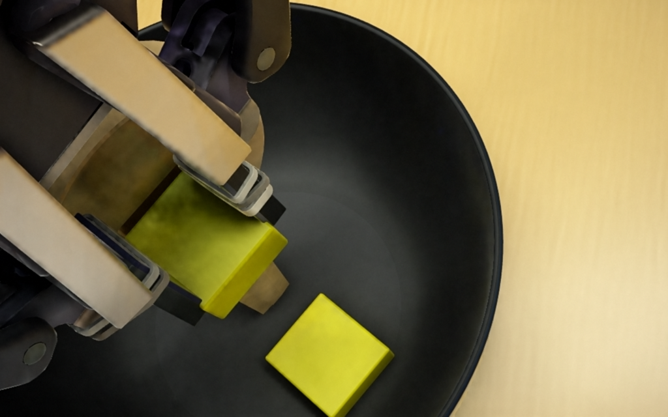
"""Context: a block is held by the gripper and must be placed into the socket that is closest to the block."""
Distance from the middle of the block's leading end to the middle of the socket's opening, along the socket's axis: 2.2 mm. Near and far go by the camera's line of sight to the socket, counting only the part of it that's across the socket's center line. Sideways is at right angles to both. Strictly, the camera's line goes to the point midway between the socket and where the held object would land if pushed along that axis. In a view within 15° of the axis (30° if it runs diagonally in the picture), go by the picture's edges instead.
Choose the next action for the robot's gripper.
Swing the block's tail end 7° towards the camera, pivoting on its leading end. Turn it 2° clockwise, as seen from its tail end. Shift the block 1.5 mm away from the camera. Then slide it straight in.
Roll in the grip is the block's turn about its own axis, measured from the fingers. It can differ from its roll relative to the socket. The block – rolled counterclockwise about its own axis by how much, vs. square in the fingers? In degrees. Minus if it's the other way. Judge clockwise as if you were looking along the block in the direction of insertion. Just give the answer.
0
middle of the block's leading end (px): (168, 206)
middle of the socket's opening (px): (165, 203)
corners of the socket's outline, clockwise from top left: (187, 152), (211, 176), (144, 251), (116, 231)
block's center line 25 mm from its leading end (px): (235, 264)
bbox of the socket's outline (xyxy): [116, 152, 211, 251]
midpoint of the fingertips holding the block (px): (214, 246)
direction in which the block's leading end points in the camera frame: [-0.74, -0.59, 0.33]
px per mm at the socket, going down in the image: 3.8
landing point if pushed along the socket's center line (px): (162, 201)
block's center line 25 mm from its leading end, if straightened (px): (231, 260)
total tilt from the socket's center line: 7°
